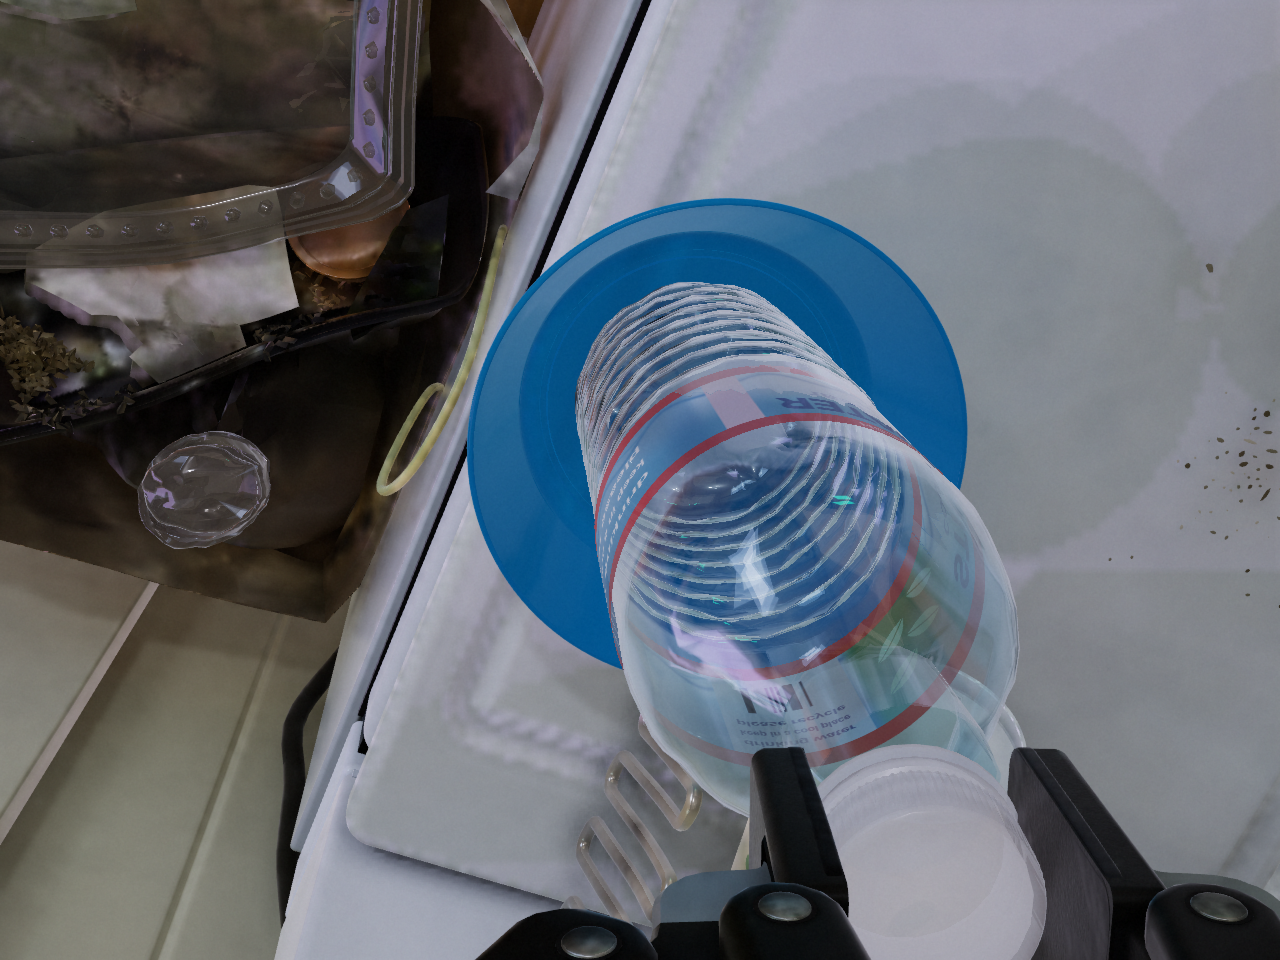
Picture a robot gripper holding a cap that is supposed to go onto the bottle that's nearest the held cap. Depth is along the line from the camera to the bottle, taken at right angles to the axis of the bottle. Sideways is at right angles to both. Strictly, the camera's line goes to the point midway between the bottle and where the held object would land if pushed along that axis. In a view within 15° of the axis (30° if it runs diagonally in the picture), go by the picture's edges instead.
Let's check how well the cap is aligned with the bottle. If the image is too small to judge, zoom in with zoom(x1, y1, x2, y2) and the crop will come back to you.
zoom(720, 540, 1140, 960)
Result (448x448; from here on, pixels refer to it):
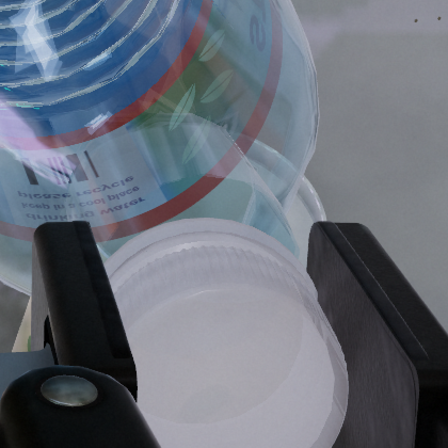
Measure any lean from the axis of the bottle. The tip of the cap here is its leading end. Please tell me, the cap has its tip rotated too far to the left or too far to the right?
Too far to the right.
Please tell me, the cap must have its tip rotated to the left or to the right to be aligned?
To the left.
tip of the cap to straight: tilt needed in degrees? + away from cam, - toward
-9°
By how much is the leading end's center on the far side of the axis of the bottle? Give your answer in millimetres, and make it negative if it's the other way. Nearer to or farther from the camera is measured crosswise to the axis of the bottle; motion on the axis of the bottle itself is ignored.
5.3
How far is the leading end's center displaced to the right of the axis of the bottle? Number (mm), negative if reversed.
-3.3
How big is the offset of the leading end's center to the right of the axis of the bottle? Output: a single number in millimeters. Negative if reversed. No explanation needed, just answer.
-3.3
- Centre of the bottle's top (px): [197, 268]
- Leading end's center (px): [199, 331]
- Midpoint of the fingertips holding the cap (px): [194, 297]
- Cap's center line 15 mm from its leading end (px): [226, 400]
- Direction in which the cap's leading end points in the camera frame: [0.01, -0.21, 0.98]
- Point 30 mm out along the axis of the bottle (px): [290, 434]
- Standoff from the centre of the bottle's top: 3.3 mm
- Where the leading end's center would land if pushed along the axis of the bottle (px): [191, 315]
